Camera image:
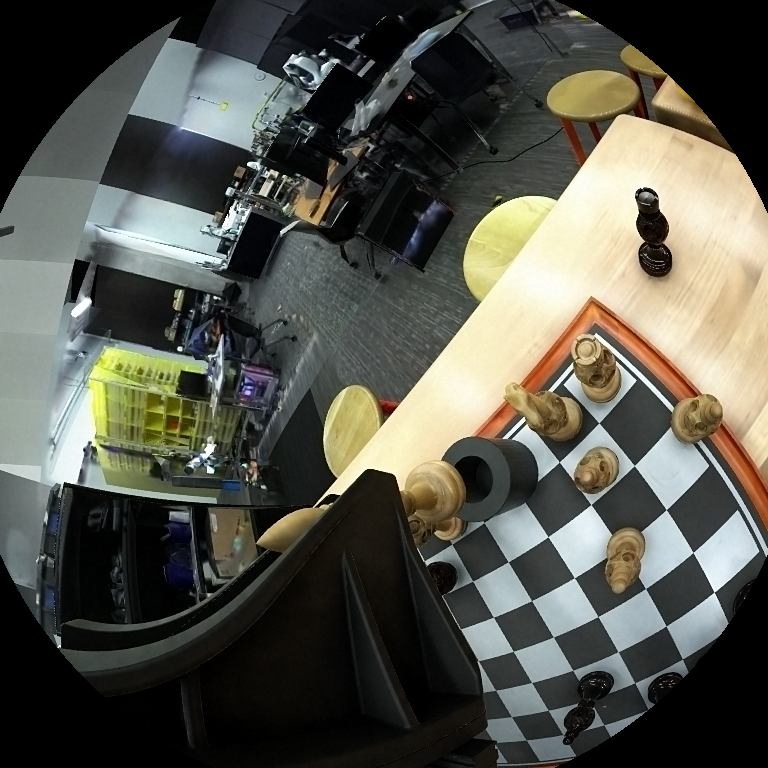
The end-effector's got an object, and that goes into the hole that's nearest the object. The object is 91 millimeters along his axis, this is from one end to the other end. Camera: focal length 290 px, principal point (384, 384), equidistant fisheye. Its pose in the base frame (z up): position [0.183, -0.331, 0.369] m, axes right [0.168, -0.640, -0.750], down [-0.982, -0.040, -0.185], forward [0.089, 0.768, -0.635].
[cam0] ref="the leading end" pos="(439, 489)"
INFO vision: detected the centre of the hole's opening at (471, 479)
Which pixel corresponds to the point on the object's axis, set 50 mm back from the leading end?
(361, 519)
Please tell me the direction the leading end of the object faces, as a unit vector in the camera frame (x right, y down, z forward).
[0.69, 0.06, 0.72]
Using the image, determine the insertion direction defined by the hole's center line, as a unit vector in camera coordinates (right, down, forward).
[0.75, 0.19, 0.63]
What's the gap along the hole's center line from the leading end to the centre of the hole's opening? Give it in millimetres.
48.8 mm
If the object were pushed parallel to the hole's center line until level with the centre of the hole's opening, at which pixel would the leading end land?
(487, 482)
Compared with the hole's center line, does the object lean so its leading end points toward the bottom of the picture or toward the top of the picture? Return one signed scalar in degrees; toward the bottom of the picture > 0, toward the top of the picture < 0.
-9
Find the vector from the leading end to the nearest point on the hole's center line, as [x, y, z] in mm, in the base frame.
[-1.5, 12.2, 0.0]
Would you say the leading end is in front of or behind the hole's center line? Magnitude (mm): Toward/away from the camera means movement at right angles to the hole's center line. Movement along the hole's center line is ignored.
In front, 11.9 mm
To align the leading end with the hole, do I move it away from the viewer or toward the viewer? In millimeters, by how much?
Away, 11.9 mm
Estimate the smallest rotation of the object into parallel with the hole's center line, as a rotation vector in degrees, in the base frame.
[-6, 7, 0]
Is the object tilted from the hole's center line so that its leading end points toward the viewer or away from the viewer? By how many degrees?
Away, 3°
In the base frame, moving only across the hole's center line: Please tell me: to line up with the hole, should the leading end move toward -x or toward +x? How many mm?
-x, 1.5 mm
